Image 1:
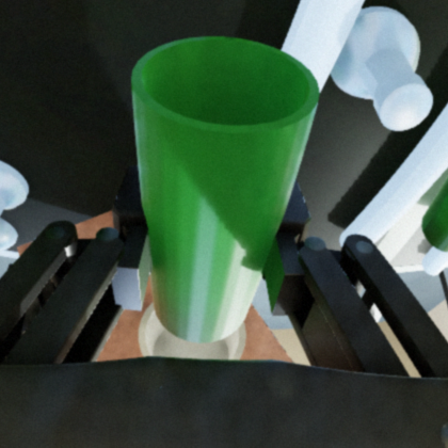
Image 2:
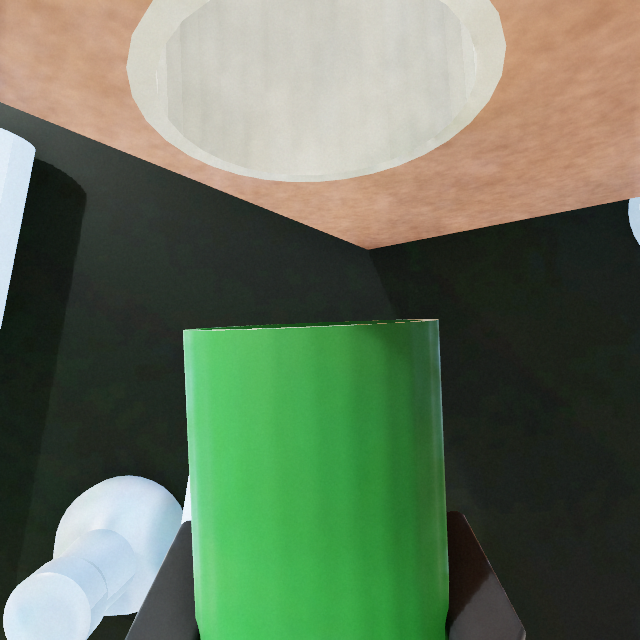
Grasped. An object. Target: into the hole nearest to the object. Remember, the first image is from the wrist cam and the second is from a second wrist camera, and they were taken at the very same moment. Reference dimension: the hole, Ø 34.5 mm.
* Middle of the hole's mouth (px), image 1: [192, 333]
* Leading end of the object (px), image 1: [201, 298]
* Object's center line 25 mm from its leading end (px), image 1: [206, 258]
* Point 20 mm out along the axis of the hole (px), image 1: [193, 317]
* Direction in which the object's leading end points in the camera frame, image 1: [-0.02, 0.77, 0.64]
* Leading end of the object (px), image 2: [311, 324]
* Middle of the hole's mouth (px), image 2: [317, 110]
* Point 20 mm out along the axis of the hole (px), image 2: [326, 281]
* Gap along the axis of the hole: 24.5 mm
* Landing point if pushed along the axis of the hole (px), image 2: [301, 134]
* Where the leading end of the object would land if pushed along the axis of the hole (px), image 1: [198, 321]
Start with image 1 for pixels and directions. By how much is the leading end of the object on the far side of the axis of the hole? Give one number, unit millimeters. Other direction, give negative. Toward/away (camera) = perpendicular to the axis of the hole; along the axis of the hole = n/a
5.0
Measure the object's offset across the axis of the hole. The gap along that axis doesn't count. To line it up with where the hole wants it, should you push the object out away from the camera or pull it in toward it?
Pull in
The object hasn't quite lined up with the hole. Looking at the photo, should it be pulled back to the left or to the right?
It should be pulled back to the left.
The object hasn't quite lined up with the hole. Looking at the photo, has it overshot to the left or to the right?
It has overshot to the right.
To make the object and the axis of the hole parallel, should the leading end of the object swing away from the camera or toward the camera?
Away
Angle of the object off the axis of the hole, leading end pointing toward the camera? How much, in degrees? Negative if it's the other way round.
4.1
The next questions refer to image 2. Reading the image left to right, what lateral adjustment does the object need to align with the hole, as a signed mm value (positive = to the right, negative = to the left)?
+2.1 mm
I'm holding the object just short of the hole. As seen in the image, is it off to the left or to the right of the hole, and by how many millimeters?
To the left, 2.1 mm
